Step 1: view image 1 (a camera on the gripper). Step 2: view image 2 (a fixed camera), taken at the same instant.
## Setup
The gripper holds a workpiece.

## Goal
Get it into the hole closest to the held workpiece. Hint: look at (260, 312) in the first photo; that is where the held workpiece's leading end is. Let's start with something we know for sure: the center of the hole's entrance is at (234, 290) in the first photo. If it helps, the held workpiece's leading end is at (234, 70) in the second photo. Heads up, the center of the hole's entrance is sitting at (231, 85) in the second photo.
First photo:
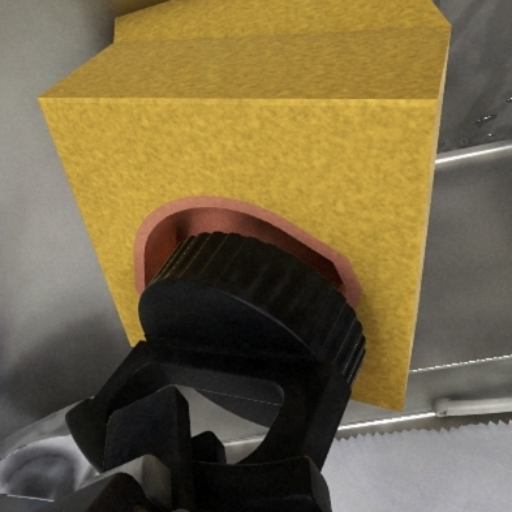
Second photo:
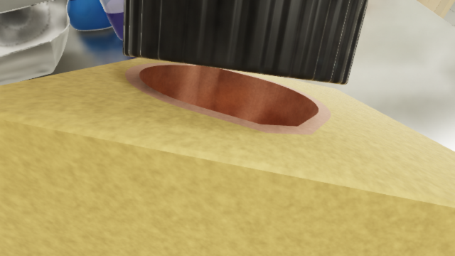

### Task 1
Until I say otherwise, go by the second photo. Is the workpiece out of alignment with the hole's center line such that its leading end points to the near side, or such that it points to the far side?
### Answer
near side
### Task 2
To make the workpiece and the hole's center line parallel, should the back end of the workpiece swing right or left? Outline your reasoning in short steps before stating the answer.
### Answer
Leading end at (234, 70)
10 mm back along its center line: (239, 39)
If it were straight, that would be at (241, 39)
The difference has a component of 2.2 px left
At about 3.05 px/mm, that's 2.2 / 3.05 = 0.7 mm
Its back end leans asin(0.7 / 10) = 4° that way, so its leading end points right
Answer: right
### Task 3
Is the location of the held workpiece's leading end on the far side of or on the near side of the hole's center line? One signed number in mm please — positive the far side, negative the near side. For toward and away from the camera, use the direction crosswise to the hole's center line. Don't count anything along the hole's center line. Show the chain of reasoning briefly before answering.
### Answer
The second photo: leading end at (234, 70), hole at (231, 85)
The first photo: leading end at (260, 312), hole at (234, 290)
Let g be the gap along the axis, d the offset away from the second photo's camera, and s the offset to the right in the second photo
s ≈ 0.0 mm
In the second photo it looks 5.0 mm out along the axis: 0.98 g + 0.21 d = 5.0
In the first photo it looks 10.7 mm across the axis (right is positive): -0.9 d - 0.43 s = 10.7
Solving: g = 7.6 mm, d = -11.9 mm
Answer: -11.9
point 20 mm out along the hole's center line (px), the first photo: (212, 332)
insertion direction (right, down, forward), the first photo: [0.40, -0.62, 0.68]
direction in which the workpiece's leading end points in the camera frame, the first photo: [0.51, -0.65, 0.57]
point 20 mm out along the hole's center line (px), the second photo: (242, 32)
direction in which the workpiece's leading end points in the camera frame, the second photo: [-0.13, 0.96, 0.27]
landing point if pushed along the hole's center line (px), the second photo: (230, 92)
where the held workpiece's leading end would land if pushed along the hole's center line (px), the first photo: (267, 295)
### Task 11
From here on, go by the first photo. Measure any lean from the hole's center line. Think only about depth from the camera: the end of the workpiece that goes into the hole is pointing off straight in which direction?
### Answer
Toward the camera
